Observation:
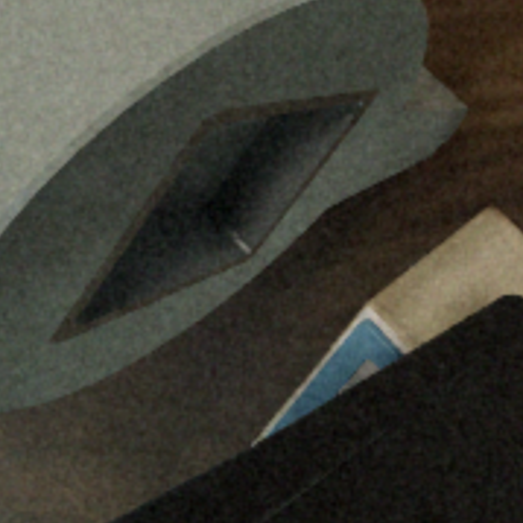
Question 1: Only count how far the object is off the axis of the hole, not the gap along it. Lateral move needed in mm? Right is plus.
-2.2 mm
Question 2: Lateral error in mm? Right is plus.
2.2 mm
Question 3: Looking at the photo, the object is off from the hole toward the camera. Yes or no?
No
